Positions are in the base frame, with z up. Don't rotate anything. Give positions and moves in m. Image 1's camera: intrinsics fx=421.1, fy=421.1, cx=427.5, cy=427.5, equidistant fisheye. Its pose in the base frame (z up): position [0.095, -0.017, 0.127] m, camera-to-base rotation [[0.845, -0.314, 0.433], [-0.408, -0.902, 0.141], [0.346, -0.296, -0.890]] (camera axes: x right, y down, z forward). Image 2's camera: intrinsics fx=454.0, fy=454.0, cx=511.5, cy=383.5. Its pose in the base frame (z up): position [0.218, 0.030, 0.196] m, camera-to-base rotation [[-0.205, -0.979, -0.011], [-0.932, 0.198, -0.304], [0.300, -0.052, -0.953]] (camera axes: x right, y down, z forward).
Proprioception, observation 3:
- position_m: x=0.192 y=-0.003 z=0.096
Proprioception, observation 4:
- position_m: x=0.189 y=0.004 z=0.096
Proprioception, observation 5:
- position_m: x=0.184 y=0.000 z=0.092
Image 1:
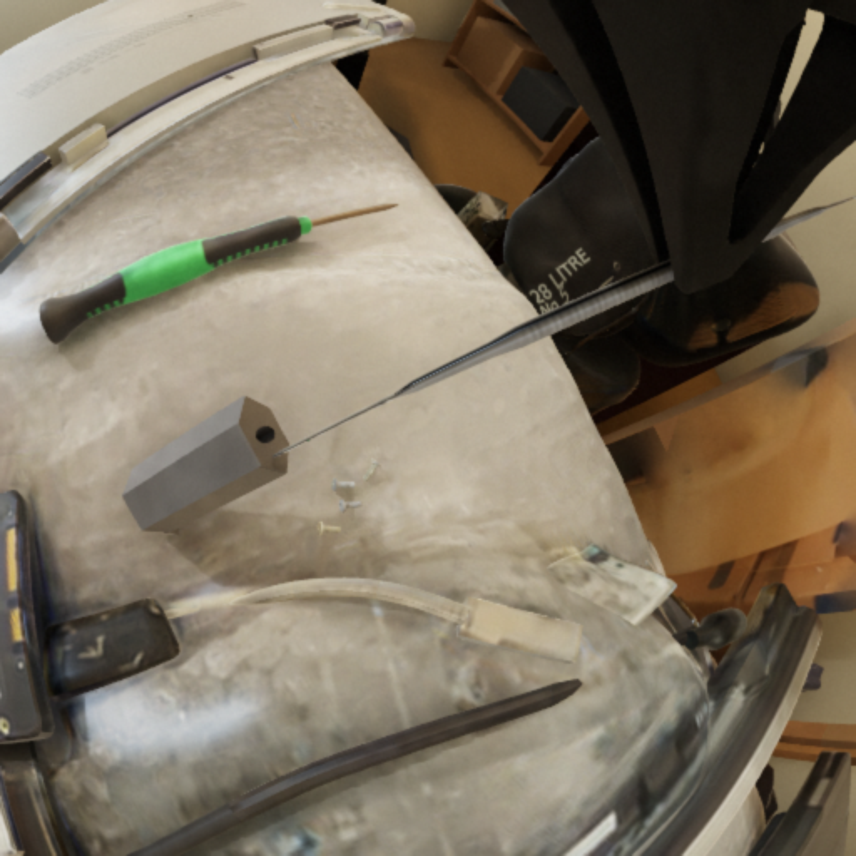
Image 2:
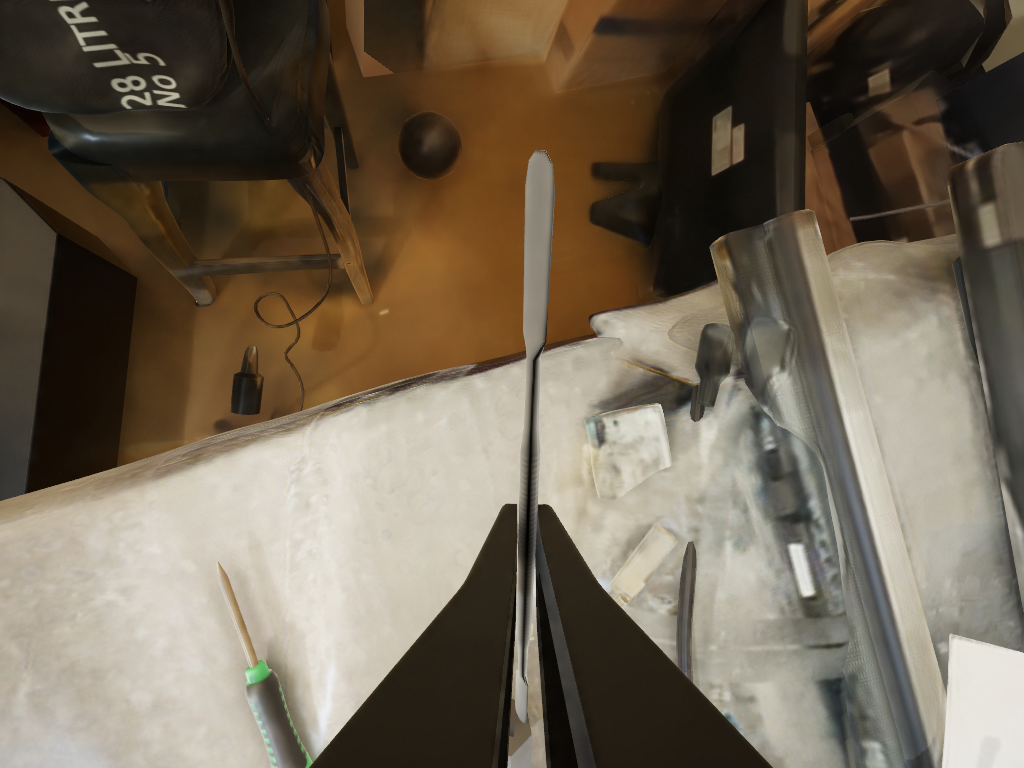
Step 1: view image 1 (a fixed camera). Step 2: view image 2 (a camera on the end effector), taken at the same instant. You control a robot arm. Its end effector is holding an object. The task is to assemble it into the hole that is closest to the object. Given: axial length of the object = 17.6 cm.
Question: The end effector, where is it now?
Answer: x=0.184 y=0.000 z=0.092
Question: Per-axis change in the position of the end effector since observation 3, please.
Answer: x=-0.008 y=0.003 z=-0.004
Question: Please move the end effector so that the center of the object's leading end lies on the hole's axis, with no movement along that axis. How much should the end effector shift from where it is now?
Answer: x=0.000 y=0.005 z=-0.001
